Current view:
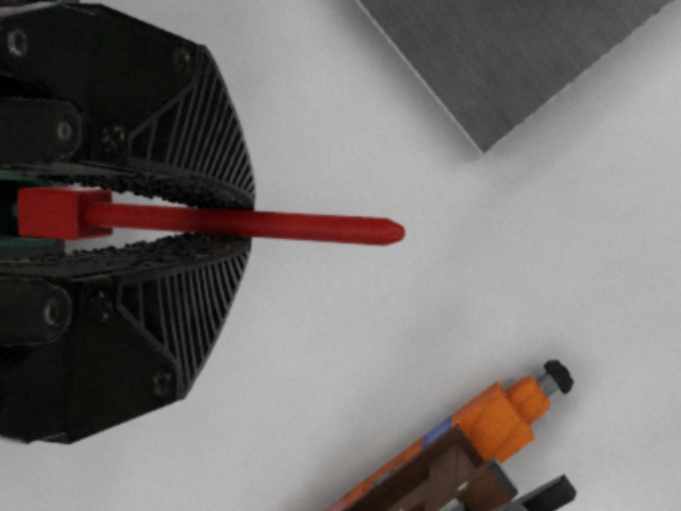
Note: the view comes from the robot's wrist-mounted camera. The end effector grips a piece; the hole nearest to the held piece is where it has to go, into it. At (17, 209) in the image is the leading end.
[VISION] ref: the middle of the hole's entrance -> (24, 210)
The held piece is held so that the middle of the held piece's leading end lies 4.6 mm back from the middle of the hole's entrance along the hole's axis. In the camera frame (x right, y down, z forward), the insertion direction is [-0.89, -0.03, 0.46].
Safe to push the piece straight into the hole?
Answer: Not yet. Swing the piece's back end 5° towards the camera, pivoting on its leading end. Roll it 5° clockwise, as seen from its back end. Shift the piece 4.7 mm away from the camera. Then slide it straight in.
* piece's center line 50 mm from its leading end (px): (167, 218)
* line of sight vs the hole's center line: 33°
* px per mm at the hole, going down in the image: 3.8
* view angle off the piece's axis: 38°
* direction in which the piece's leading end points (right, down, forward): [-0.93, -0.03, 0.38]
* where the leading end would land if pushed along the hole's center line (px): (7, 208)
